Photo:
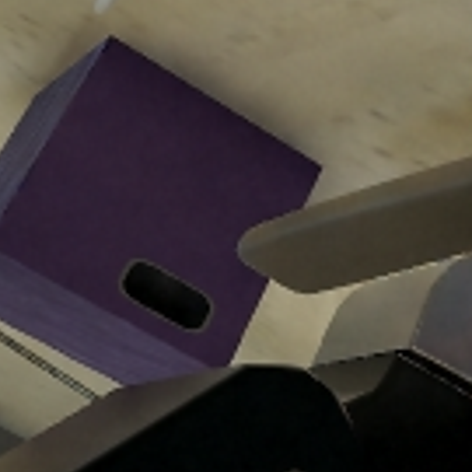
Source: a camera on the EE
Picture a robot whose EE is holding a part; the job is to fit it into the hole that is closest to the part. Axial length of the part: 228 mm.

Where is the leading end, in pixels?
(271, 264)
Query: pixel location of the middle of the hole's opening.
(167, 296)
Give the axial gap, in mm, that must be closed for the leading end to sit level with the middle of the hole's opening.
31 mm
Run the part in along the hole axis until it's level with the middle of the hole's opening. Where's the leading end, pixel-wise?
(197, 286)
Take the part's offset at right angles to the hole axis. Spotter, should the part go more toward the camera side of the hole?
Yes
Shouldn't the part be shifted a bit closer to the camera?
Yes
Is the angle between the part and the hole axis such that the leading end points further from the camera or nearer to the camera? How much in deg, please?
0.2° further
